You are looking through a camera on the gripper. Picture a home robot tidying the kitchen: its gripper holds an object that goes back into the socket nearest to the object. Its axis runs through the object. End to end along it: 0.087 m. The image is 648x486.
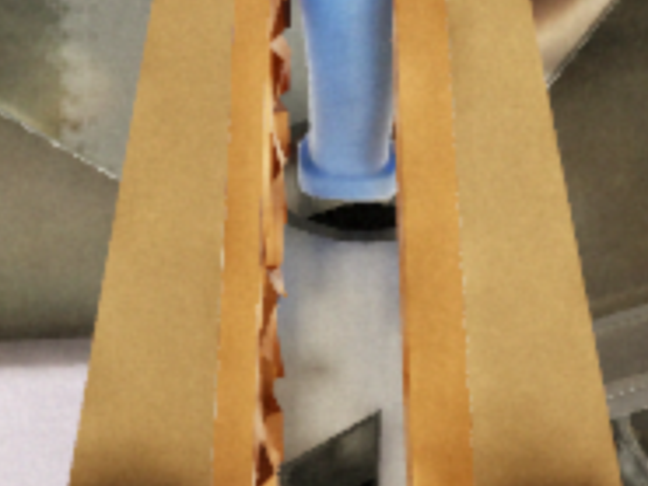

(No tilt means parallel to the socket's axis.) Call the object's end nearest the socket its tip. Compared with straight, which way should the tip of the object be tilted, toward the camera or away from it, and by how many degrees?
Away from the camera, 1.7°

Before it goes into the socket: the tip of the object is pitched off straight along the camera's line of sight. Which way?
Toward the lens

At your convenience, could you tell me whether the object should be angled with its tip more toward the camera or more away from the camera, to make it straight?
Away

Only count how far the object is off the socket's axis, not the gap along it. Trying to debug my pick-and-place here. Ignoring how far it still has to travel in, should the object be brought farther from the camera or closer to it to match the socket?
Farther
